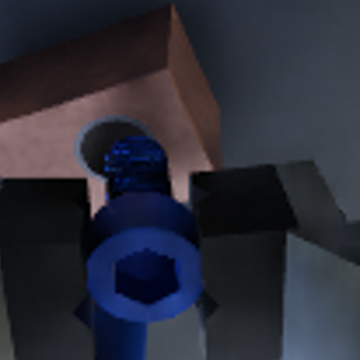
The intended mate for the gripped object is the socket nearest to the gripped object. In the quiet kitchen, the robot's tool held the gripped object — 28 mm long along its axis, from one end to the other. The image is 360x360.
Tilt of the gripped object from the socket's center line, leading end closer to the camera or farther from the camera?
farther
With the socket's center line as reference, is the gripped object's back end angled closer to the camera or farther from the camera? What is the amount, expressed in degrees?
closer, 5.1 degrees
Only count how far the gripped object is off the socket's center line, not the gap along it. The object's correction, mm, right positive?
-2.9 mm
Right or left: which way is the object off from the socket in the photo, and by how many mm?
Right, 2.9 mm
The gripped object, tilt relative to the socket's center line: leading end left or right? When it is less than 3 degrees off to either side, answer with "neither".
left
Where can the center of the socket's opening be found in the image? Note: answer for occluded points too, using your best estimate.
(116, 150)
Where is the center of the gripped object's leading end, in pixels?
(136, 160)
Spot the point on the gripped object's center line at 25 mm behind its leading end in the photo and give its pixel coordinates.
(140, 262)
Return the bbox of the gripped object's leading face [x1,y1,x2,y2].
[105, 132, 167, 186]
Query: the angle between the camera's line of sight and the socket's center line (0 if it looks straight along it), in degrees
31.4 degrees
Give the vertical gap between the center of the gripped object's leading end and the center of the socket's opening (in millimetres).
2.3 mm
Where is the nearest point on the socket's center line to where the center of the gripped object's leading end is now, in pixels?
(115, 159)
